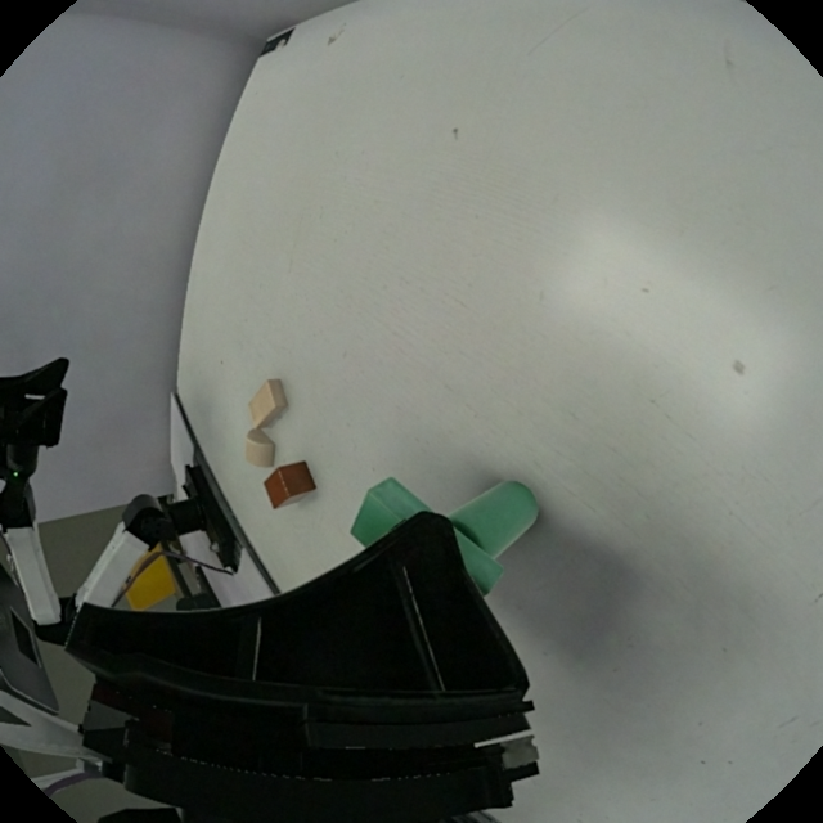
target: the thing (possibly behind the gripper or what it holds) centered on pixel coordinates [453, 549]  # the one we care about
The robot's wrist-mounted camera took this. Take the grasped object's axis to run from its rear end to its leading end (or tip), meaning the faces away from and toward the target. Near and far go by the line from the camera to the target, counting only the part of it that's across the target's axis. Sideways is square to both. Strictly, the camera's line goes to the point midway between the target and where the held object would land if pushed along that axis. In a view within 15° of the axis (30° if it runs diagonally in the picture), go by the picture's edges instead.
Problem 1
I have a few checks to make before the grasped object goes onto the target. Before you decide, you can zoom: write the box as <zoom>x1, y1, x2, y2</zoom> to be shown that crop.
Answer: <zoom>290, 440, 500, 650</zoom>
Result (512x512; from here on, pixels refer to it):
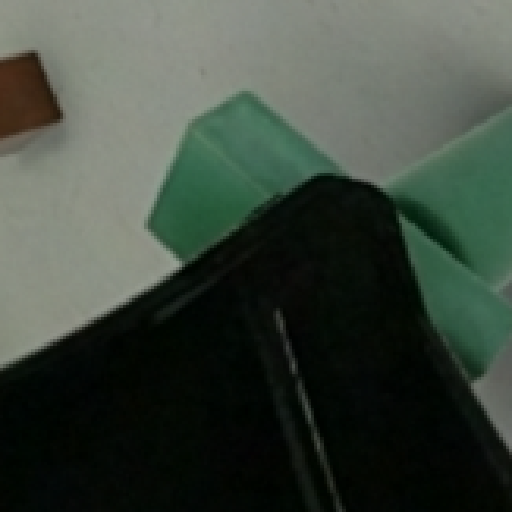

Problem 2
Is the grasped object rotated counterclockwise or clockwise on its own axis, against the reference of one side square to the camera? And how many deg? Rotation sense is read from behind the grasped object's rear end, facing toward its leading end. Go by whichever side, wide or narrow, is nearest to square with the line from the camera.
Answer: counterclockwise, 8 degrees

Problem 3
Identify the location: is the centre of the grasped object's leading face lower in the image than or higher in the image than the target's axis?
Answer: higher

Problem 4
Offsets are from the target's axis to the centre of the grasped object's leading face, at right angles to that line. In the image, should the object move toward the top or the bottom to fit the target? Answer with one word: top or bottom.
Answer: bottom

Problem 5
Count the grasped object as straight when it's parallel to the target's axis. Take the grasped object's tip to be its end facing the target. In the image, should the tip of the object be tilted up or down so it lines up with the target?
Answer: down

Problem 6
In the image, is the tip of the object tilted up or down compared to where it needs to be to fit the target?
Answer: up
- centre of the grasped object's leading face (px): [347, 249]
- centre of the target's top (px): [398, 268]
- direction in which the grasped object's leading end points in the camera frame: [0.57, -0.24, 0.79]
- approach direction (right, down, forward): [0.65, -0.13, 0.75]
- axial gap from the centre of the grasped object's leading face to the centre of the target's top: 10 mm
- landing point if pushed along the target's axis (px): [379, 228]
